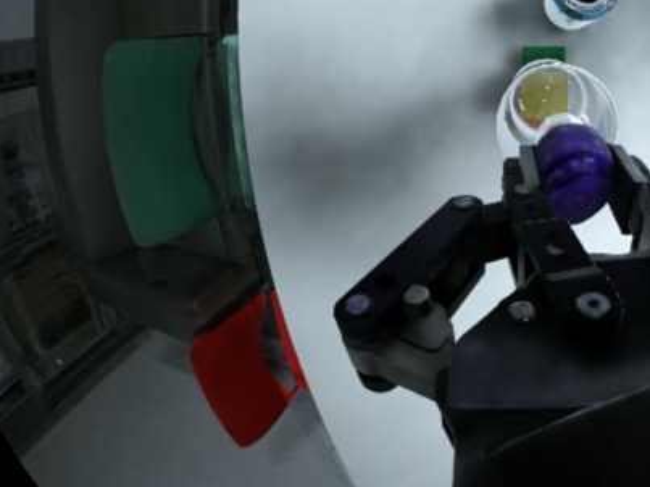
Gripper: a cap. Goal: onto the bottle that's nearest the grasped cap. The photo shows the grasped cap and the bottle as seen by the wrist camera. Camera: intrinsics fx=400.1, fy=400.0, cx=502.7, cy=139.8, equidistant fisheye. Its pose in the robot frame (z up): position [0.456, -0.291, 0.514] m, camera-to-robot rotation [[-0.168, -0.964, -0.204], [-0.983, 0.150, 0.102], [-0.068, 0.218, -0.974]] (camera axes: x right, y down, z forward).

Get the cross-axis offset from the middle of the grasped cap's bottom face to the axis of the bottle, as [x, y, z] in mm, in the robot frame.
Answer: [0.1, 1.0, 0.0]

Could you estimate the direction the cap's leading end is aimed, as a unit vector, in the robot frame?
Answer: [0.36, 0.01, -0.93]

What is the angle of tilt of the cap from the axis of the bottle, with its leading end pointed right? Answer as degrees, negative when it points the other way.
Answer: -4

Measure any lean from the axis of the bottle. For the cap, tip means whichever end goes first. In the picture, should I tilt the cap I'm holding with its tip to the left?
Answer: No

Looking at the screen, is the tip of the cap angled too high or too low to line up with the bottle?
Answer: Too high

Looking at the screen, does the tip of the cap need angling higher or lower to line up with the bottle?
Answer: Lower

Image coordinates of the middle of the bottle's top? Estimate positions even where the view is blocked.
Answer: (565, 147)

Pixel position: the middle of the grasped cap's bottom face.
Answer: (570, 156)

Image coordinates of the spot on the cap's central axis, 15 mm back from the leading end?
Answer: (576, 178)

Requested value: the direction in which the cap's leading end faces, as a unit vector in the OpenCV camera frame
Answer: [-0.01, -0.55, 0.84]

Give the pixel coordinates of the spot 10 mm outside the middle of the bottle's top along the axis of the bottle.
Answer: (567, 153)

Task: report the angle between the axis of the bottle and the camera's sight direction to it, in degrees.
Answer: 14

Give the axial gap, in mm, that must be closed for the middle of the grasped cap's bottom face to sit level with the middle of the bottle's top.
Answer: Hard to tell from nearly end-on: about 2 to 21 mm. A side view would help.

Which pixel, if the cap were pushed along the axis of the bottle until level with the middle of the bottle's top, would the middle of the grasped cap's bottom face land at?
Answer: (567, 147)

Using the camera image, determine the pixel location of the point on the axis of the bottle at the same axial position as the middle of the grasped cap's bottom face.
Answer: (568, 156)

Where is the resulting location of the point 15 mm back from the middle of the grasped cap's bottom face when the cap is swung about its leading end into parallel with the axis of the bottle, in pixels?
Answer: (574, 166)
